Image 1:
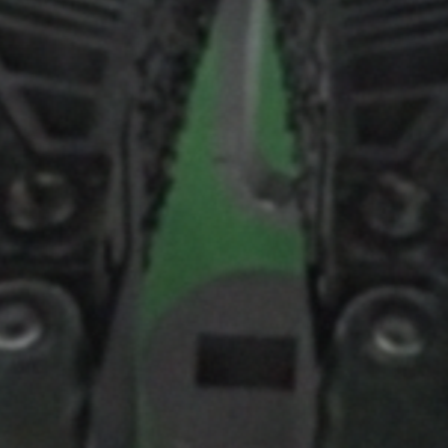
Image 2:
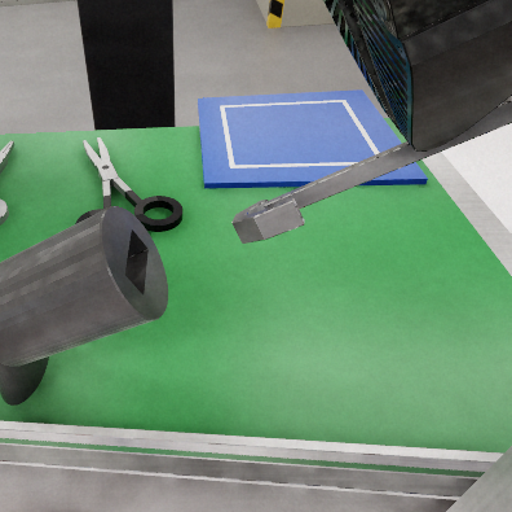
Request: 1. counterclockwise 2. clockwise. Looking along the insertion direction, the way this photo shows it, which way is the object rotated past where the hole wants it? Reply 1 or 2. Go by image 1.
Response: 2
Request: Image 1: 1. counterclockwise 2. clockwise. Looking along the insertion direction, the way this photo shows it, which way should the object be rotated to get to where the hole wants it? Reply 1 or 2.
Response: 1
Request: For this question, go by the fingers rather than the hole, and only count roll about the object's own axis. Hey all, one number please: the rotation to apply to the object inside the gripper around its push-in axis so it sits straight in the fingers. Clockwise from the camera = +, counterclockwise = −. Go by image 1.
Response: -25°
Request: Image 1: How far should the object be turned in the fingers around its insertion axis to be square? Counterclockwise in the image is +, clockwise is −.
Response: 25°
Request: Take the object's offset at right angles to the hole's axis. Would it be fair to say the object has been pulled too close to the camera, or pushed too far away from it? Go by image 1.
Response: pushed
